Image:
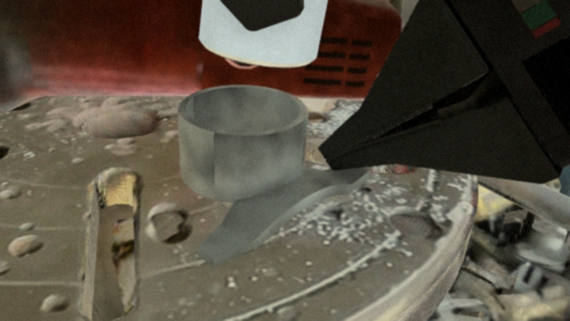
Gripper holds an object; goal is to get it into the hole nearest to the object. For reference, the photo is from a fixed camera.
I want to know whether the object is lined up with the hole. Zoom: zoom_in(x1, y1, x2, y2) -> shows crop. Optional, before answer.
zoom_in(100, 0, 370, 270)
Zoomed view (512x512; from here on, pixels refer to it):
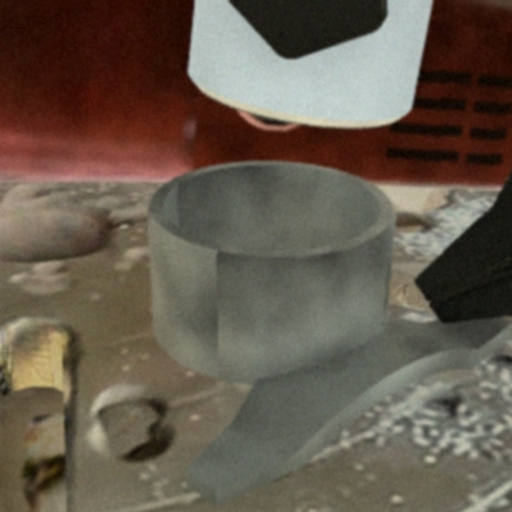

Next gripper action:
Swing the object's top 7 degrees left and 3 degrees towards the camera, pivoting on its lower end. Shift the object 0.0038 m left. Then guide it straight in.

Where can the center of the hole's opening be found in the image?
(273, 203)

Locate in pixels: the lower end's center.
(299, 97)

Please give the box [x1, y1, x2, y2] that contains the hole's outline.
[164, 165, 381, 250]

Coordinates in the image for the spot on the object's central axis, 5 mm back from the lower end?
(304, 64)

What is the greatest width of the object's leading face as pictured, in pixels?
224 px

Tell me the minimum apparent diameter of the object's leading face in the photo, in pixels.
54 px

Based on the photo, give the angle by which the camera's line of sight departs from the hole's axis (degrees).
67 degrees

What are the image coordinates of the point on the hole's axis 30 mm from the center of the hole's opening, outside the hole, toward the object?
(276, 16)

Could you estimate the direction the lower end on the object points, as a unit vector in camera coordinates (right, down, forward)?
[-0.17, 0.90, 0.41]

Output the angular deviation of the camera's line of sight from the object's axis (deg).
76 degrees

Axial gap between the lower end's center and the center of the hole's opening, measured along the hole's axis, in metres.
0.0178 m

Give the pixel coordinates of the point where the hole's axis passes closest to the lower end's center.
(274, 96)

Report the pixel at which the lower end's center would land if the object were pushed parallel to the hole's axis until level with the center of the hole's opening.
(296, 203)

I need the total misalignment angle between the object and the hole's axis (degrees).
8 degrees
